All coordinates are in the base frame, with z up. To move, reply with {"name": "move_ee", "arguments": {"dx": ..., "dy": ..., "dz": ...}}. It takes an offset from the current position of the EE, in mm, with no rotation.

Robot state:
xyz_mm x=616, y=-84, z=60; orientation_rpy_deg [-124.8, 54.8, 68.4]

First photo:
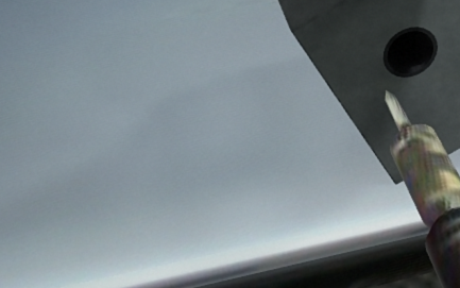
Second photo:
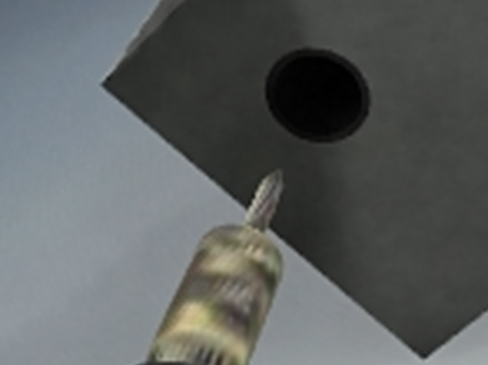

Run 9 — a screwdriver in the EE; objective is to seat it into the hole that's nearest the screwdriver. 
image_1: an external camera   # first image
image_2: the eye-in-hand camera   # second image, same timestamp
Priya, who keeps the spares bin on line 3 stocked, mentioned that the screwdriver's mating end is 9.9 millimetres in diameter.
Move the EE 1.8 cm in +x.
{"name": "move_ee", "arguments": {"dx": 18, "dy": 0, "dz": 0}}
